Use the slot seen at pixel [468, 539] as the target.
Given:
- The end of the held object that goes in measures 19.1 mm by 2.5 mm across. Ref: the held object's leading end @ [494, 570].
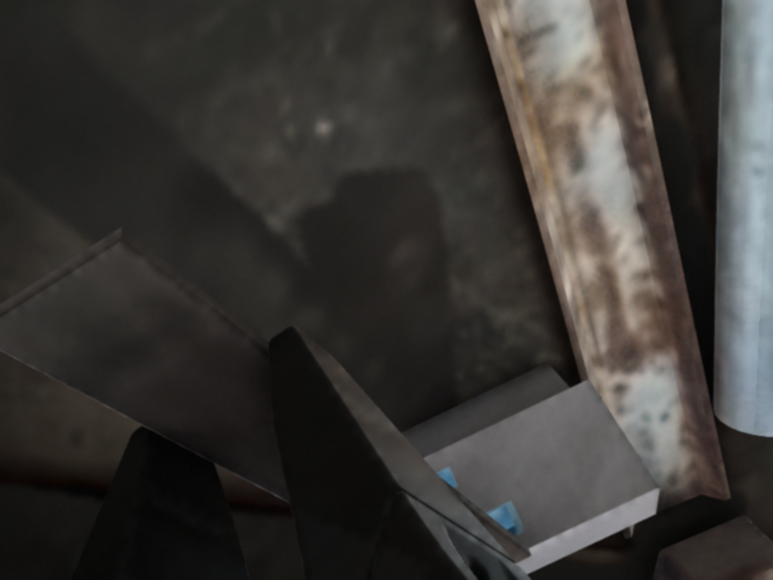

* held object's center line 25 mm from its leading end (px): [445, 537]
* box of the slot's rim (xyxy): [419, 505, 518, 573]
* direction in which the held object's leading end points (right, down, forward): [0.50, 0.56, 0.66]

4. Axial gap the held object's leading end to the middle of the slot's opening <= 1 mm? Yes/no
no
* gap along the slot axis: 7.5 mm
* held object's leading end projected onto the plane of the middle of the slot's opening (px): [499, 577]

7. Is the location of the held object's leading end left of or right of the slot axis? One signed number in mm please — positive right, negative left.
+6.7

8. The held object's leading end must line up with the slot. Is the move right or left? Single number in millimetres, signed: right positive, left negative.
-6.7

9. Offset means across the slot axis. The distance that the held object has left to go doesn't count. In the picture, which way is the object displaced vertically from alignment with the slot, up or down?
Down

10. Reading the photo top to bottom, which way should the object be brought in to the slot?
Toward the top

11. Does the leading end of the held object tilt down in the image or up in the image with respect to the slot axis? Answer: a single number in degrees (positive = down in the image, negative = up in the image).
+4.6

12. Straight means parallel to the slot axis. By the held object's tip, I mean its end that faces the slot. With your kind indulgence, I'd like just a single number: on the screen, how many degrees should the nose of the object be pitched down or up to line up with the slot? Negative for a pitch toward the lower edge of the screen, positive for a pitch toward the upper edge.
+4.6°

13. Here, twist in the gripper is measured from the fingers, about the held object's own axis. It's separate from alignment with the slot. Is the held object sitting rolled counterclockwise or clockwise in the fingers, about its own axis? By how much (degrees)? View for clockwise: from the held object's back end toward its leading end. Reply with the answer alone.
0.6 deg counterclockwise

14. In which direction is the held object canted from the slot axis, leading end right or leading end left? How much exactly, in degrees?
13.5 deg right
